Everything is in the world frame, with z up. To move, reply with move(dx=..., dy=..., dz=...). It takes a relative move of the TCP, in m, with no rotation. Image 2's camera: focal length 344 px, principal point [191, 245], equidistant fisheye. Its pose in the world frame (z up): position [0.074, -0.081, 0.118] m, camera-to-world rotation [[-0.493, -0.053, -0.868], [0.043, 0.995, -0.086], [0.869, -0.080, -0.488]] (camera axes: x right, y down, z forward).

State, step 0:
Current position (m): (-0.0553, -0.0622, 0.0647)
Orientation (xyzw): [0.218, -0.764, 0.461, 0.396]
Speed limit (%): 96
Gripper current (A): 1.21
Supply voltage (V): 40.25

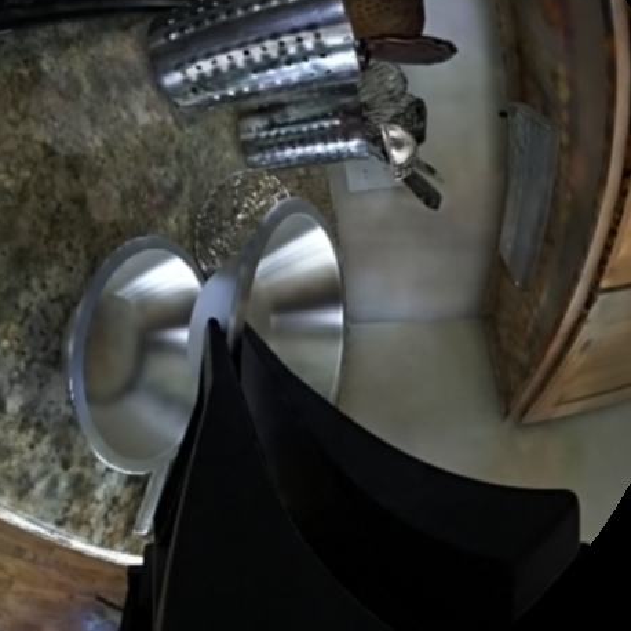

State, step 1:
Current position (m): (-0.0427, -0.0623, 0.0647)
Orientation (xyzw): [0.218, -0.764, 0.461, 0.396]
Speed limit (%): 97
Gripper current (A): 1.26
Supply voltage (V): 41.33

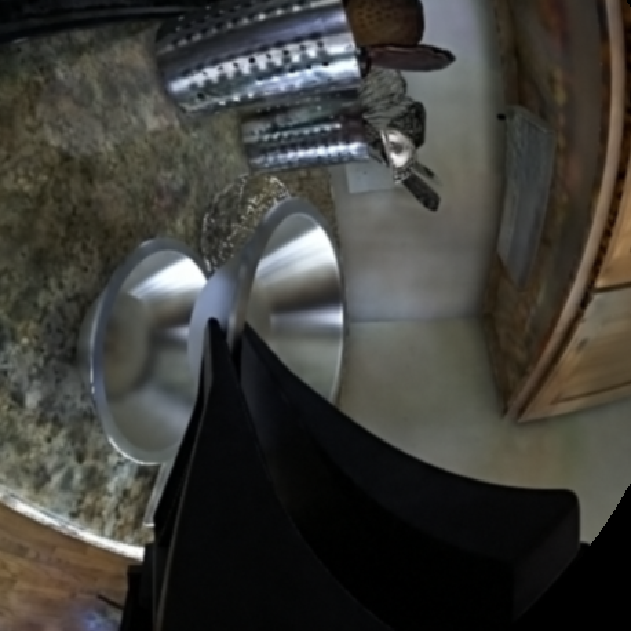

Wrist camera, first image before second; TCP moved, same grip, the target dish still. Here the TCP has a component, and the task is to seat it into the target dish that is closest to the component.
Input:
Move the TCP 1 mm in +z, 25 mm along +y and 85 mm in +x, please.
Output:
move(dx=0.0850, dy=0.0250, dz=0.0010)
